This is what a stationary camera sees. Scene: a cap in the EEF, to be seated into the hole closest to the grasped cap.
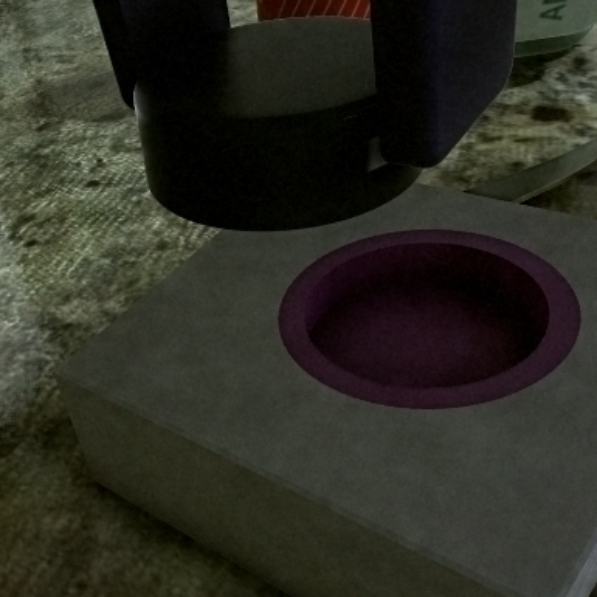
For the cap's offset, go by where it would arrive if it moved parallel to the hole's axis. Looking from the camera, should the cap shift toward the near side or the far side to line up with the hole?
Far side
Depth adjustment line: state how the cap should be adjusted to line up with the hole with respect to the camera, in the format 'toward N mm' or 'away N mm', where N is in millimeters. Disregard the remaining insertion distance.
away 9 mm
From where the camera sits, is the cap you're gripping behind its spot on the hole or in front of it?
In front
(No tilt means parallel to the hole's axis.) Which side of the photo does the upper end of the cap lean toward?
The right.
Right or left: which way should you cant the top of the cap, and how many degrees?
Left, 2 degrees
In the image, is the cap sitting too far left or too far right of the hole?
Left
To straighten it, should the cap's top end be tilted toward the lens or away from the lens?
Toward the lens, 3 degrees.
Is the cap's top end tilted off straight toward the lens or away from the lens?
Away from the lens, 3 degrees.
